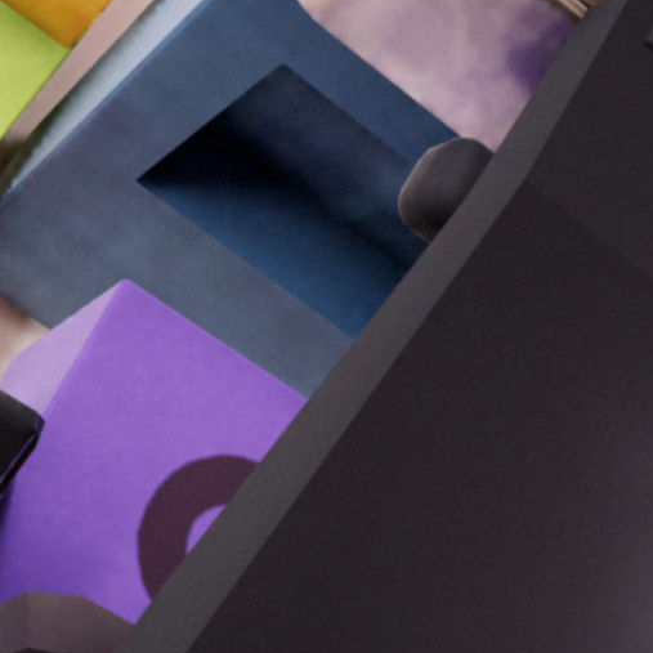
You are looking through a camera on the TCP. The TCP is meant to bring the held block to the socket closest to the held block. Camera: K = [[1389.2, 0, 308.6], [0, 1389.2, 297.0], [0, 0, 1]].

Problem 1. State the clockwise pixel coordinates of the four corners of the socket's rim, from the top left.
(134, 180), (282, 62), (585, 299), (388, 363)

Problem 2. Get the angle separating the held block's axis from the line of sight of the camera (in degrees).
71.8

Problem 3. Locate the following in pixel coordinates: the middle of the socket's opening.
(343, 235)

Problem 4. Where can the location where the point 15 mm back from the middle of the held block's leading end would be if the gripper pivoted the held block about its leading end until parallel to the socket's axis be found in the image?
(165, 512)

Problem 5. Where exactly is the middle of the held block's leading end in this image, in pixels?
(217, 418)

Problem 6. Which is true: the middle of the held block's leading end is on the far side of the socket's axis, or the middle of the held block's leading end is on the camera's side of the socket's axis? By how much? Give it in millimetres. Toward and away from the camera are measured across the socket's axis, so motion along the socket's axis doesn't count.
6.7 mm to the far side

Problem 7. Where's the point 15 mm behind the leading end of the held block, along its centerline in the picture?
(166, 513)

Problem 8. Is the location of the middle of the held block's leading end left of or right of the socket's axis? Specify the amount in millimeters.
3.3 mm left

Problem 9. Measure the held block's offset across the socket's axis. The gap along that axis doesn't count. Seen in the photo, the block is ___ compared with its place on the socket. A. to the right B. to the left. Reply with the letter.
B

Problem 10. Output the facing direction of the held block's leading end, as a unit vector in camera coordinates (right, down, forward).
[0.42, -0.81, 0.41]

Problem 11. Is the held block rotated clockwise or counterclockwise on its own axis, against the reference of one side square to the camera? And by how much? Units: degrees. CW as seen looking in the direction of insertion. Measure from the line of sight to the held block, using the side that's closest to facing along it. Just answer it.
15.8° clockwise

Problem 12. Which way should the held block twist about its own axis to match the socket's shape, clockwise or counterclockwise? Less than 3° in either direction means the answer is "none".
none

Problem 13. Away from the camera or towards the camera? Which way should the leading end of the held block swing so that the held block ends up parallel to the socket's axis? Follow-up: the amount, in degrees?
0.6° away

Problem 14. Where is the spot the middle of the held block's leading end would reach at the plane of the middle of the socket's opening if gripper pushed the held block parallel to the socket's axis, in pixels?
(313, 243)

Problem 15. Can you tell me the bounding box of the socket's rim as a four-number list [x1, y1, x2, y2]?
[134, 62, 585, 363]
